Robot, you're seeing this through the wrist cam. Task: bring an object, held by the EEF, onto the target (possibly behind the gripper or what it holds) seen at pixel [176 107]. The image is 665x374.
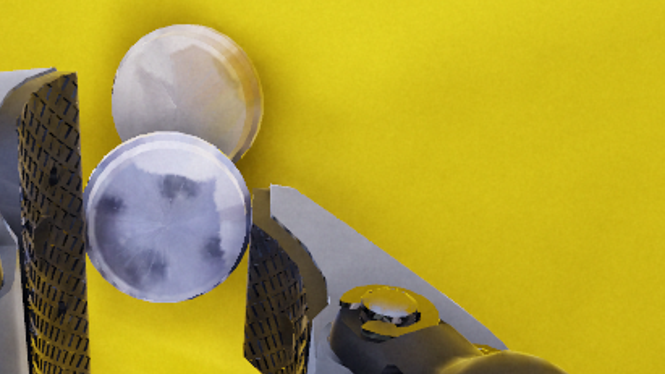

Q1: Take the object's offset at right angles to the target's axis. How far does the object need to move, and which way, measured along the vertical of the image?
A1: 14.3 mm toward the top
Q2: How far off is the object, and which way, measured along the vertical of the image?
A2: 14.3 mm toward the bottom
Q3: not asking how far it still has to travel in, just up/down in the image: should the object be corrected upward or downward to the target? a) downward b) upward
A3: b
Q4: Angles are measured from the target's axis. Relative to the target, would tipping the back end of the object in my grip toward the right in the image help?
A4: No
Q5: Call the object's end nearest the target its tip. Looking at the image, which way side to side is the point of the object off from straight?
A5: Left
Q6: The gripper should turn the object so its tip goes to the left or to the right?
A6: So the tip goes to the right.
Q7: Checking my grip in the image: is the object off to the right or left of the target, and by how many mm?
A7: Right, 2.9 mm
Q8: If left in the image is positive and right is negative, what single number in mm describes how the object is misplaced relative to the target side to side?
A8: -2.9 mm
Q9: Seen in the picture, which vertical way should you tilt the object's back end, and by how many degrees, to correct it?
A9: Down, 3°
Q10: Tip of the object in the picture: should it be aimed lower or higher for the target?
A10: higher
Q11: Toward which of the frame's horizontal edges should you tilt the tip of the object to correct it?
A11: Toward the top edge
